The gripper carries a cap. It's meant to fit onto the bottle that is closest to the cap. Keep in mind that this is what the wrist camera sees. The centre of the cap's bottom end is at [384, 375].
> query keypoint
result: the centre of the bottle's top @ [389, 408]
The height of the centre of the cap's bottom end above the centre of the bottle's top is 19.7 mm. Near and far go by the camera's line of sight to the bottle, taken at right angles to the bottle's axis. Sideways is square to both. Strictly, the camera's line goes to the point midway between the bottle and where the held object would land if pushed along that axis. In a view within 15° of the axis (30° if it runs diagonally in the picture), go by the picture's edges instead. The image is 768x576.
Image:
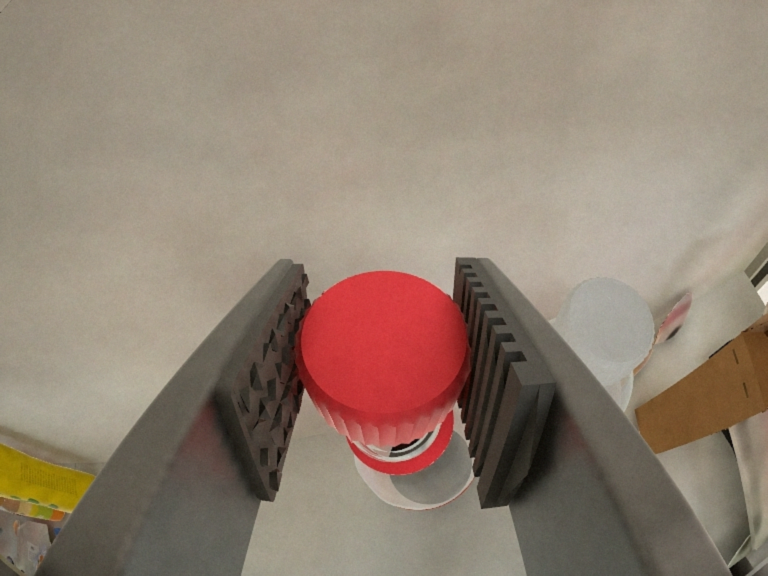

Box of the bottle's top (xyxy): [341, 363, 439, 456]
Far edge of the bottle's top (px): [365, 369]
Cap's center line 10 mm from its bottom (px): [384, 351]
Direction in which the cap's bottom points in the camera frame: [0.01, 0.63, 0.78]
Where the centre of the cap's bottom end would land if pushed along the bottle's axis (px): [398, 400]
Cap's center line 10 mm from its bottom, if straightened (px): [374, 356]
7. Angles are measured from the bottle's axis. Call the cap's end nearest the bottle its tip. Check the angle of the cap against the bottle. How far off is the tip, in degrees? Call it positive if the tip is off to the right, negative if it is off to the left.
-11°
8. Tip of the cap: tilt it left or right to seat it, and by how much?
Right by 11°
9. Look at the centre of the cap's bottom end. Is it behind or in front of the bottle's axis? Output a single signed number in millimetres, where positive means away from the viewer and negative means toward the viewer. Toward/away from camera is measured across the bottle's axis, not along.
0.5
